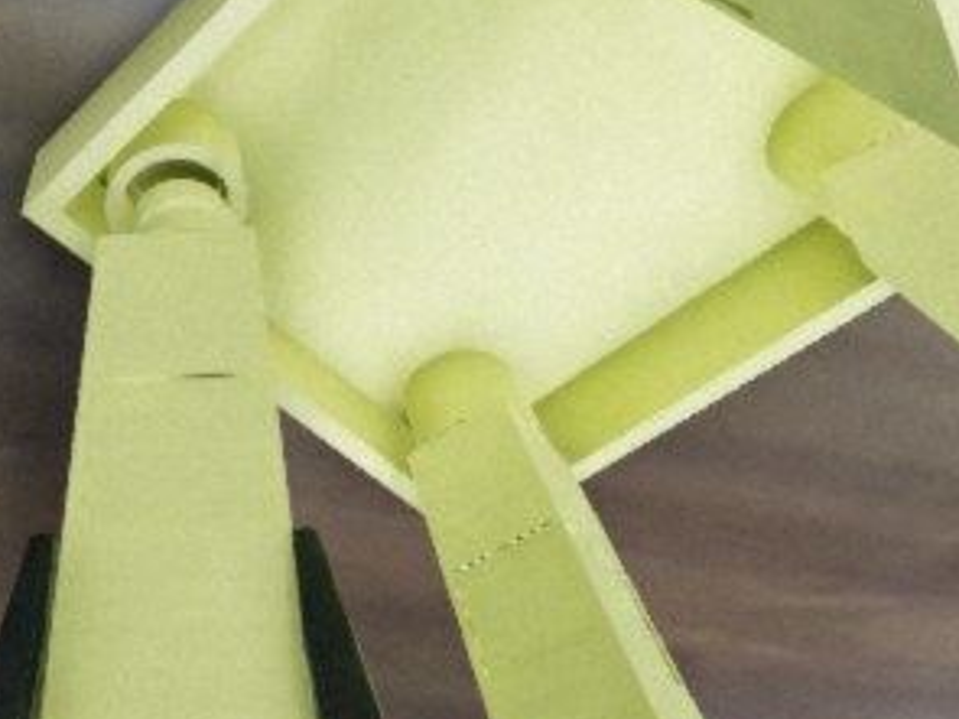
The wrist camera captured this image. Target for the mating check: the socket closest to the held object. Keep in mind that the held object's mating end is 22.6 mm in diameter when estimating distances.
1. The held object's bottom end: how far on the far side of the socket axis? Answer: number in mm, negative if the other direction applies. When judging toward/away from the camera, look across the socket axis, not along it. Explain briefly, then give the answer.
Leading end at (180, 215), socket at (176, 207)
Gap along the axis ≈ 4.0 mm
Pushed straight in, it lands at (180, 206)
Its miss has a component of 0.9 px toward the camera
Scale that way ≈ 3.84 px/mm
Offset = 0.9 / 3.84 = 0.2 mm
Final answer: -0.2
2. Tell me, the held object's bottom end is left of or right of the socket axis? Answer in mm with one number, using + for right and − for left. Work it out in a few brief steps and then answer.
Leading end at (180, 215), socket at (176, 207)
Gap along the axis ≈ 4.0 mm
Pushed straight in, it lands at (180, 206)
Its miss has a component of 4.2 px right
Scale that way ≈ 4.45 px/mm
Offset = 4.2 / 4.45 = 0.9 mm
Final answer: 0.9
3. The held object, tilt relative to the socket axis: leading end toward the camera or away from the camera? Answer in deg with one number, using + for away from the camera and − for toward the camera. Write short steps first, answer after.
Leading end at (180, 215)
50 mm back along its center line: (181, 384)
If it were straight, that would be at (185, 364)
The difference has a component of 21.2 px away from the camera
At about 4.45 px/mm, that's 21.2 / 4.45 = 4.8 mm
Its rear end leans asin(4.8 / 50) = 6° that way, so its leading end points toward the camera
Final answer: -6
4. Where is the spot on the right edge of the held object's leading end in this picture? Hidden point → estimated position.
(227, 214)
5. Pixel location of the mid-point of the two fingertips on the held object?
(181, 590)
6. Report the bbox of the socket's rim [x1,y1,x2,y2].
[121, 158, 231, 253]
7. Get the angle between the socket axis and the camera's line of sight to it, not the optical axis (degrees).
30 degrees
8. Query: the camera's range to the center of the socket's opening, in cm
20.0 cm
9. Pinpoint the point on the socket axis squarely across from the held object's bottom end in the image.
(176, 216)
